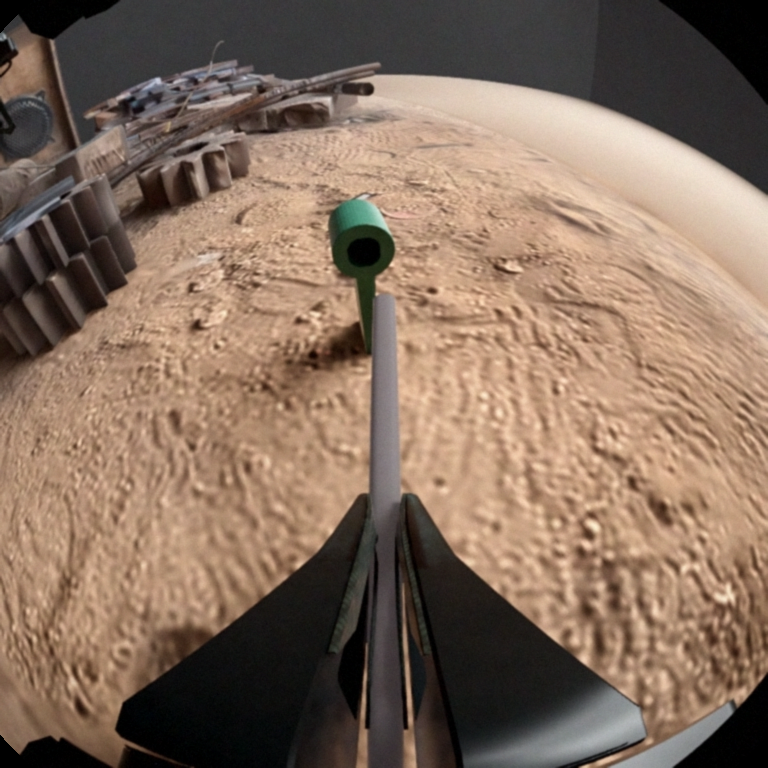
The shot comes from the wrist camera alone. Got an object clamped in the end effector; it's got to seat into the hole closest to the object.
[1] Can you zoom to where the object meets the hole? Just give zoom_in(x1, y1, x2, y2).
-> zoom_in(260, 220, 420, 380)
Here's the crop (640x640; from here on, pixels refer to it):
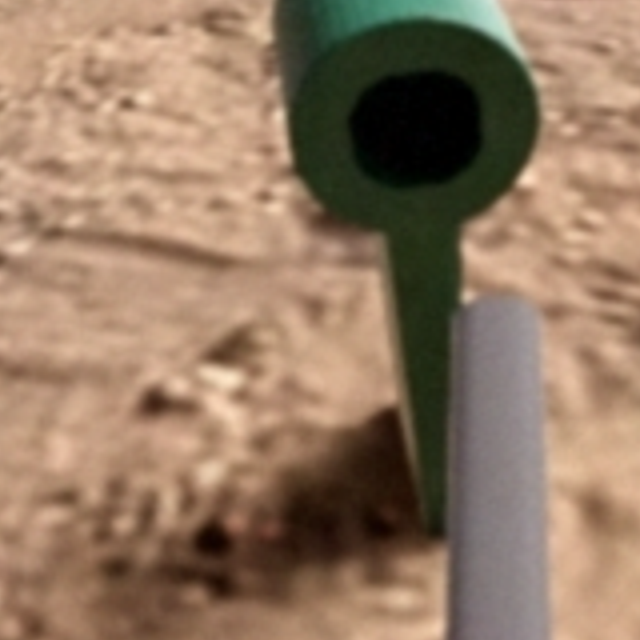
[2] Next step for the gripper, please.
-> Swing the object's tail end 11.5 degrees right and 2.8 degrees towards the camera, pivoting on its leading end. Move the object 12.2 mm towards the camera. Then slide it straight in.
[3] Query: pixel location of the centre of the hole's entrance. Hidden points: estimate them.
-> [416, 130]
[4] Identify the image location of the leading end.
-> [497, 329]
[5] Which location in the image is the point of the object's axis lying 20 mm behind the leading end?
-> [498, 467]
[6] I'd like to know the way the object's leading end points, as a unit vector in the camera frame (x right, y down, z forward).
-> [0.00, -0.82, 0.58]
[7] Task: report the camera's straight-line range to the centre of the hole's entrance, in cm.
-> 16.7 cm
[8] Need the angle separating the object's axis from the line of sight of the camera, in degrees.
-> 41.6
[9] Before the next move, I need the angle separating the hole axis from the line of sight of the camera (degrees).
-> 29.1
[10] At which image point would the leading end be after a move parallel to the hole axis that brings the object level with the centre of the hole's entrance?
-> [459, 210]
